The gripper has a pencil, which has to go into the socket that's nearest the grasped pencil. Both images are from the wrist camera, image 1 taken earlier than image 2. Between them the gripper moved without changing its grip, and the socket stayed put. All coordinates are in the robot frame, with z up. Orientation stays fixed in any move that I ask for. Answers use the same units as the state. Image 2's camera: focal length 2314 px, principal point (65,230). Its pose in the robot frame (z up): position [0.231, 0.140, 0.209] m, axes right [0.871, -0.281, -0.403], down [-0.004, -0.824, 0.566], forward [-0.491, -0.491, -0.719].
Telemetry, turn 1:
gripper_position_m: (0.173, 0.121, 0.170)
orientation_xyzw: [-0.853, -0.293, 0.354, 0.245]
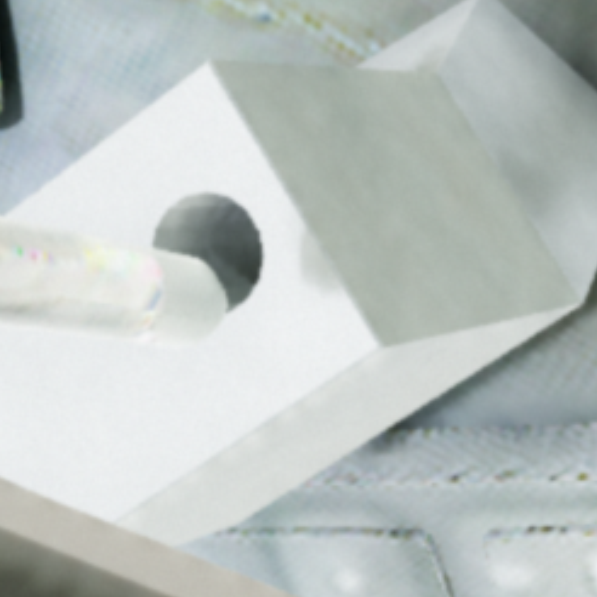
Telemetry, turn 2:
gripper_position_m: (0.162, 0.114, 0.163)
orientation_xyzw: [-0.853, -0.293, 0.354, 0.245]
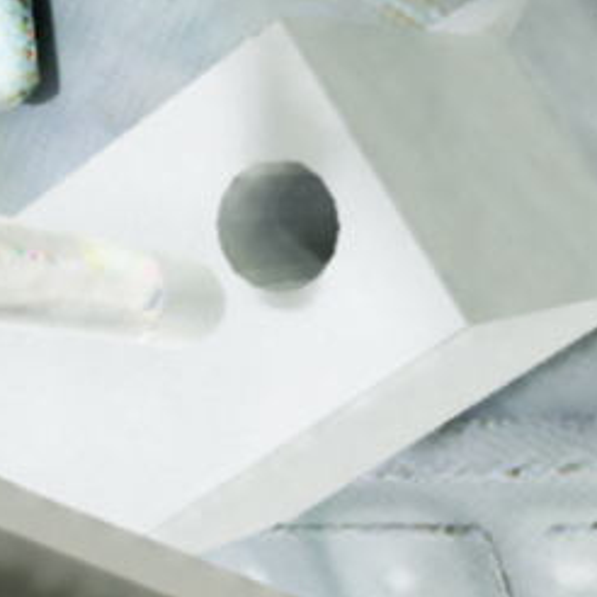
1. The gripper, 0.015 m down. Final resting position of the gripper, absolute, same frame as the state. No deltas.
(0.162, 0.114, 0.148)
